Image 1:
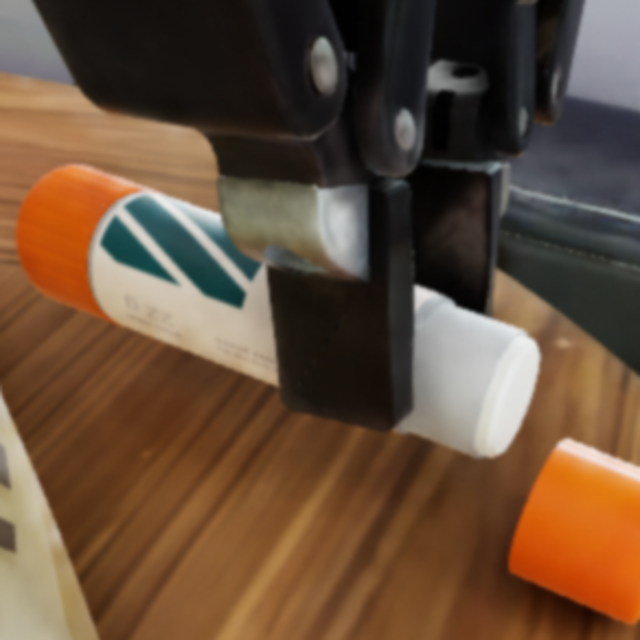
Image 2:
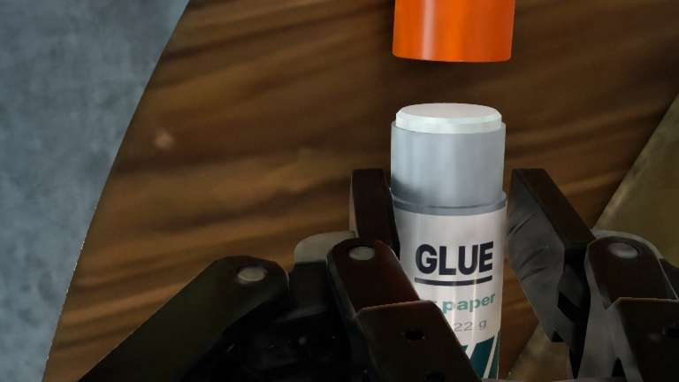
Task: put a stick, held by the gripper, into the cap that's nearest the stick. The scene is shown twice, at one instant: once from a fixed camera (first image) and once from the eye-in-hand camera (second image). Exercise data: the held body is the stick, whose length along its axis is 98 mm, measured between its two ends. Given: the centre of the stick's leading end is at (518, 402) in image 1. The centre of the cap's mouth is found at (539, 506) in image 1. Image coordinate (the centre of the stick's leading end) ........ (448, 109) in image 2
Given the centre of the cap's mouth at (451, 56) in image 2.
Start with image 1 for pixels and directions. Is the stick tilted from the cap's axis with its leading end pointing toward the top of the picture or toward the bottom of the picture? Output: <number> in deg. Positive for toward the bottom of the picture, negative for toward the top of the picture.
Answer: -1.2
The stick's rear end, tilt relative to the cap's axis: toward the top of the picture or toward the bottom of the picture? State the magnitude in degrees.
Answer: down, 1.2°
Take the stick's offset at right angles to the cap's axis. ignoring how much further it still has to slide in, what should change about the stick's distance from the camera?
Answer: make it farther
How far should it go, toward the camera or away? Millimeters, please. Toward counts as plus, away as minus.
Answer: -5.7 mm
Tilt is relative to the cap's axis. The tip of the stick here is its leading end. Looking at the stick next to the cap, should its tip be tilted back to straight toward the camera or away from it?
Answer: Its tip should be tilted back toward the camera.
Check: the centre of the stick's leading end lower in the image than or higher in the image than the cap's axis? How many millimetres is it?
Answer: higher, 16.4 mm
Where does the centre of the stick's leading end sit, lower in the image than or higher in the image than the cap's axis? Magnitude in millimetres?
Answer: higher, 16.4 mm
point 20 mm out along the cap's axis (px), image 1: (445, 466)
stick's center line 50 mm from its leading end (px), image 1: (280, 312)
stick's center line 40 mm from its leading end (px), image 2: (443, 283)
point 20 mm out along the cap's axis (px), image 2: (445, 140)
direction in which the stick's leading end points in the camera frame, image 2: [-0.01, -0.97, -0.26]
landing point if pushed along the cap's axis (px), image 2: (451, 63)
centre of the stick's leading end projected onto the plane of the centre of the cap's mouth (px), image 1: (568, 421)
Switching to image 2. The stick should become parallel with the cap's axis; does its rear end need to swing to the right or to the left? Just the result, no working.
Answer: left
